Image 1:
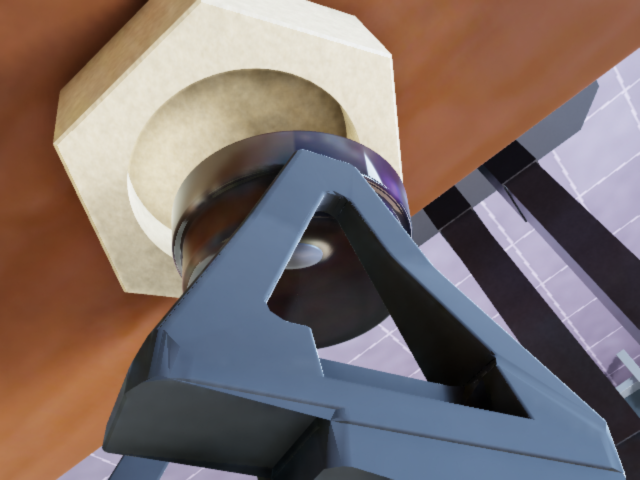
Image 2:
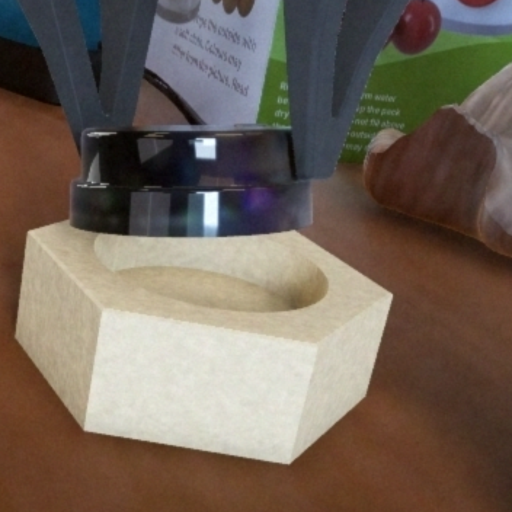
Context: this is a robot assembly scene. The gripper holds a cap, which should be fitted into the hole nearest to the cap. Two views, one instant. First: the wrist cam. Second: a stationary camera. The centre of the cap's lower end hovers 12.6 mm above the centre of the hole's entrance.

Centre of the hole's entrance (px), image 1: [249, 181]
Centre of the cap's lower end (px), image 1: [291, 222]
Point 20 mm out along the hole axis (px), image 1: [263, 223]
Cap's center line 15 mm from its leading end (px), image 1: [295, 266]
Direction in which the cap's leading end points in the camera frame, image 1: [-0.10, -0.75, 0.65]
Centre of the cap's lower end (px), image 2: [191, 221]
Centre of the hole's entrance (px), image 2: [212, 261]
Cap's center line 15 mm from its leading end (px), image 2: [190, 162]
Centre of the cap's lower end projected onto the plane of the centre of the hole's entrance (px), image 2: [182, 266]
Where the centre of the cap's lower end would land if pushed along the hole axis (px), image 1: [281, 197]

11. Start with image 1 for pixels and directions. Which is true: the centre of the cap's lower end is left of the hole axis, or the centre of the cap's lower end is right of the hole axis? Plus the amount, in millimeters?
6.7 mm right

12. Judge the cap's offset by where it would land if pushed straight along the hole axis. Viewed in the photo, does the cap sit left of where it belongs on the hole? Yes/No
No

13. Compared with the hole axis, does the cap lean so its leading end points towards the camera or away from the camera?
Towards

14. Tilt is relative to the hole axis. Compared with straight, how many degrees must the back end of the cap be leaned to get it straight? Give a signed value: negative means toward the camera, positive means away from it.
-9°

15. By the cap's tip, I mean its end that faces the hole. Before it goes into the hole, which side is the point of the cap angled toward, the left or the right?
It's angled toward the right.

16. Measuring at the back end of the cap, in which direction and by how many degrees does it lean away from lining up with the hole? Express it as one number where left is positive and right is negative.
+12°

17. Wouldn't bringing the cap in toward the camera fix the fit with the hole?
Yes

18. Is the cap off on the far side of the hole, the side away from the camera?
Yes
